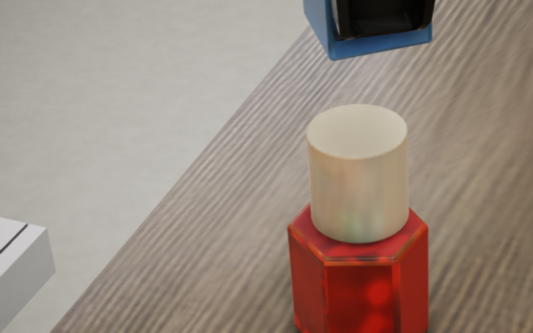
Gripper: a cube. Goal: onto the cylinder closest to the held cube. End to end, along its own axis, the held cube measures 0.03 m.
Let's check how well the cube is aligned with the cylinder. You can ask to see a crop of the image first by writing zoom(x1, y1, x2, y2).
zoom(240, 0, 500, 260)
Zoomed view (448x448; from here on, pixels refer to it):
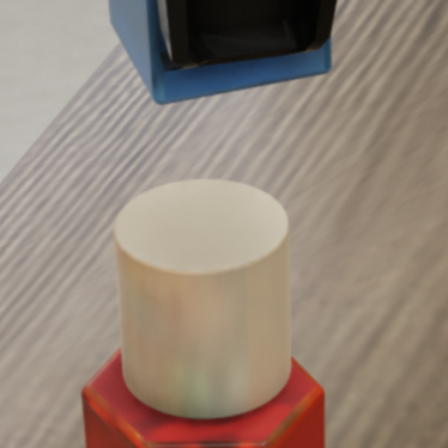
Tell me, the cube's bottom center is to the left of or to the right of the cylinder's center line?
right
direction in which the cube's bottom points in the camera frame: [0.09, 0.82, 0.56]
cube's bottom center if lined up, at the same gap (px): (194, 58)
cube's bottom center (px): (218, 48)
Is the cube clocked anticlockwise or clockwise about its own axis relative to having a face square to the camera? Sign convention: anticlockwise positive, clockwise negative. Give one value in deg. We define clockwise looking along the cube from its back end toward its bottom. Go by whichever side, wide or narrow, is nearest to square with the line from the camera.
15.1
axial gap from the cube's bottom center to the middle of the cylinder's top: 30.5 mm
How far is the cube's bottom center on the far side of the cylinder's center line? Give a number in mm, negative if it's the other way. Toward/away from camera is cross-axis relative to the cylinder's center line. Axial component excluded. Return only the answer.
2.9
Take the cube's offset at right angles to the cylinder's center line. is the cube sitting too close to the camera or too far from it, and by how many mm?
too far from the camera, 2.9 mm
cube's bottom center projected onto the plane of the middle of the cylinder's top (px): (224, 212)
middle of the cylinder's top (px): (200, 222)
